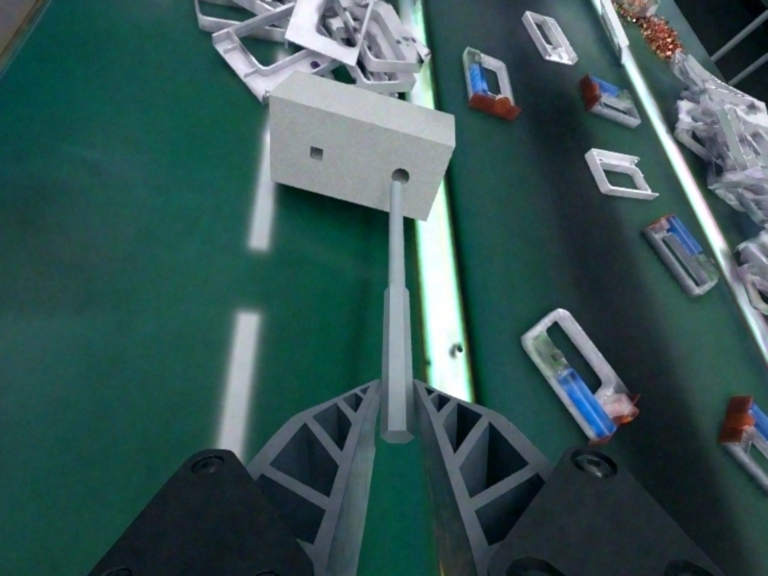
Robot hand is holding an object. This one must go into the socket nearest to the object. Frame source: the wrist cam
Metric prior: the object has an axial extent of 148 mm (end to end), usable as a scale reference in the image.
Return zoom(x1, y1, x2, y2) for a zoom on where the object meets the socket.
zoom(330, 130, 440, 240)
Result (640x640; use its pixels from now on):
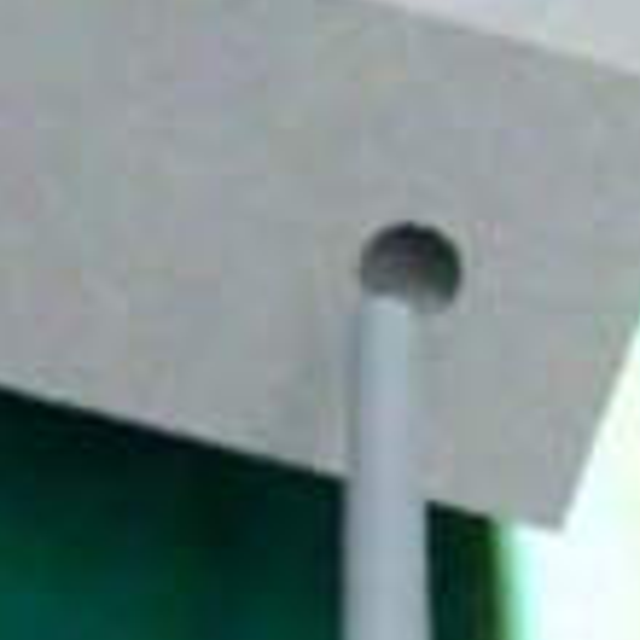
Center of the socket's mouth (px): (410, 272)
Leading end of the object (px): (383, 327)
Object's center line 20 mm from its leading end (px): (384, 430)
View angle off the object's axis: 28°
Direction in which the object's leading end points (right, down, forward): [0.02, -0.70, 0.72]
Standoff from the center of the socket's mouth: 29 mm
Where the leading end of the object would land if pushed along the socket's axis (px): (411, 196)
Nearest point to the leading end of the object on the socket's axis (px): (383, 407)
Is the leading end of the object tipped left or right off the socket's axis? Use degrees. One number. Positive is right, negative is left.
-6
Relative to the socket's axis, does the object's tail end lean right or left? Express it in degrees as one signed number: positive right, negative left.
6
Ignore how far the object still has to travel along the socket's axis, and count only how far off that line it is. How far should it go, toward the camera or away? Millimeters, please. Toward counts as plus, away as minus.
-9 mm
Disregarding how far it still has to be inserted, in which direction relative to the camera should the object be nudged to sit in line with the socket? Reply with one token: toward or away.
away
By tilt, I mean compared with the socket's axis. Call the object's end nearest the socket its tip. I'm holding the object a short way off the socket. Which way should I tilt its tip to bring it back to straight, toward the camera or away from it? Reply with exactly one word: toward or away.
toward
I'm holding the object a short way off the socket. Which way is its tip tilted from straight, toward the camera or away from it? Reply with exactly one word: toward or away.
away
